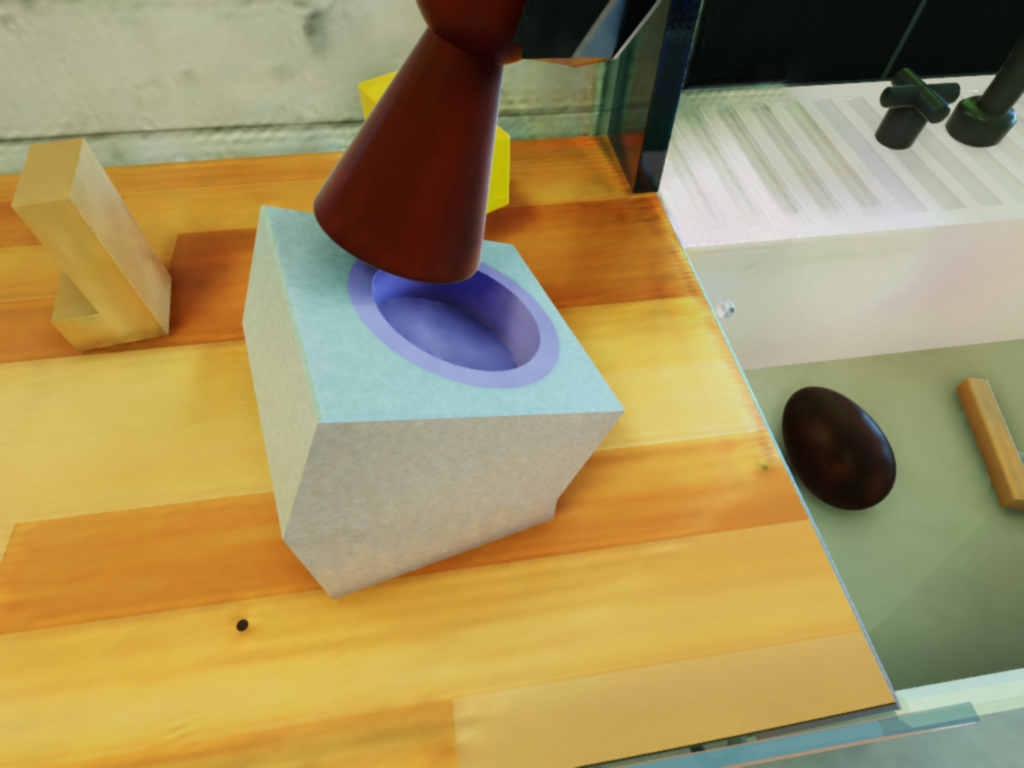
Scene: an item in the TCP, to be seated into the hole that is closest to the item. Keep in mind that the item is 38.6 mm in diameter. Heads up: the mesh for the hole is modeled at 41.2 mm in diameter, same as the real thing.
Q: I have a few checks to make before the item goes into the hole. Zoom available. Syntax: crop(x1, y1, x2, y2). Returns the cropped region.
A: crop(20, 0, 640, 620)
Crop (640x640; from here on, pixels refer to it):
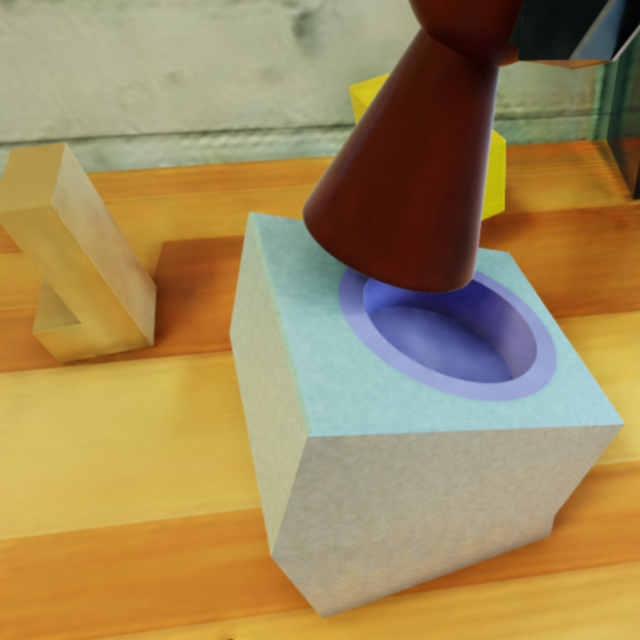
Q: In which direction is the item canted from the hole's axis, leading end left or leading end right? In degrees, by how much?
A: left, 1°
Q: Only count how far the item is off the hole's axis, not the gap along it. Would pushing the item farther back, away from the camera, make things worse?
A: Yes
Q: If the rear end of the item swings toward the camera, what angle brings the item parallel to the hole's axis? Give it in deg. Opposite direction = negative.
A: 2
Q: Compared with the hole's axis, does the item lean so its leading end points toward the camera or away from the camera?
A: toward
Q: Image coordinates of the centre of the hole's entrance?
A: [454, 318]
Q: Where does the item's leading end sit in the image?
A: [391, 242]
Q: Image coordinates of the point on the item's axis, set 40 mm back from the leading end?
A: [458, 54]
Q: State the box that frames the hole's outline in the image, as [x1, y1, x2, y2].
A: [363, 264, 537, 383]
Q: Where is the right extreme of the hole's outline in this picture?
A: [537, 352]
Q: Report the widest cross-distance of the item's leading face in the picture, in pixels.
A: 183 px
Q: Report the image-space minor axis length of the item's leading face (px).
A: 78 px
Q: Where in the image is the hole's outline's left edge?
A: [366, 283]
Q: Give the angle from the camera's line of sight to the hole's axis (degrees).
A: 58°
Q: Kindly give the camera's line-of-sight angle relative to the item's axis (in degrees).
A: 64°
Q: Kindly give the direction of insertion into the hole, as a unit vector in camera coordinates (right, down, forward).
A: [-0.40, 0.70, 0.60]
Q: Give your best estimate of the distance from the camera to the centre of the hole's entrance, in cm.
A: 13.7 cm
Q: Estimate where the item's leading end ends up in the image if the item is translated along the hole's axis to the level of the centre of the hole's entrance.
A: [381, 272]
